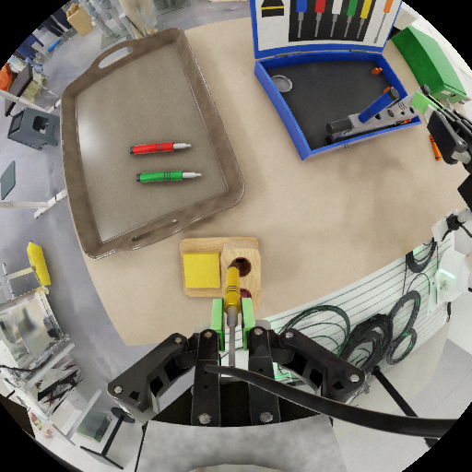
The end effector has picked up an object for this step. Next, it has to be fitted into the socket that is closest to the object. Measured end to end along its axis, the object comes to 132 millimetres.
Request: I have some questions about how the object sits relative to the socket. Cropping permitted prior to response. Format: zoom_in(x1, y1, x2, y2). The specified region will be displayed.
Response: zoom_in(180, 200, 280, 300)
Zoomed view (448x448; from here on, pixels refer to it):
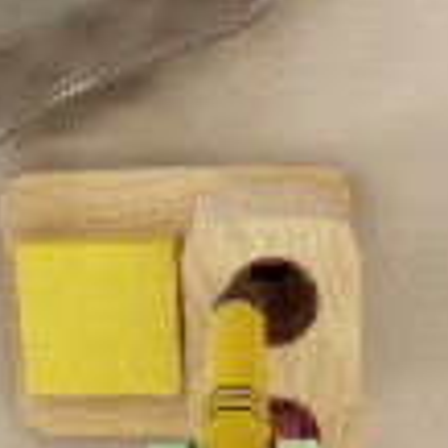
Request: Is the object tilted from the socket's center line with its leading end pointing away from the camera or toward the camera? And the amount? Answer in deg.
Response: 9.0° toward
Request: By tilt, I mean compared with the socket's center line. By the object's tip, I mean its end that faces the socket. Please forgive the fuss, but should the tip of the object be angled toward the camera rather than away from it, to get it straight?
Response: No
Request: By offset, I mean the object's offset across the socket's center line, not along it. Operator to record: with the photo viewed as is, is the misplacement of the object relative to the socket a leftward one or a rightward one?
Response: Leftward
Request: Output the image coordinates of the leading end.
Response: (236, 311)
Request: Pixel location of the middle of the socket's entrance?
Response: (272, 302)
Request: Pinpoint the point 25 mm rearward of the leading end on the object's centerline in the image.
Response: (236, 359)
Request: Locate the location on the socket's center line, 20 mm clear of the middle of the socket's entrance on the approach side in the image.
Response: (275, 325)
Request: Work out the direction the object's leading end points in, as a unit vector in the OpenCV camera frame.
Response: [-0.01, -0.27, 0.96]
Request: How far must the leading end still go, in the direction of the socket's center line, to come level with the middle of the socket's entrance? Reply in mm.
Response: Hard to tell from this far: roughly 2 to 26 mm. A closer look would settle it.
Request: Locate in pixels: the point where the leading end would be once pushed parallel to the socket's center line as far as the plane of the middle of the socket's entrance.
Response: (237, 302)
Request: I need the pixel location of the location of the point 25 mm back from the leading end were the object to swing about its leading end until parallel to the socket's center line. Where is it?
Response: (235, 343)
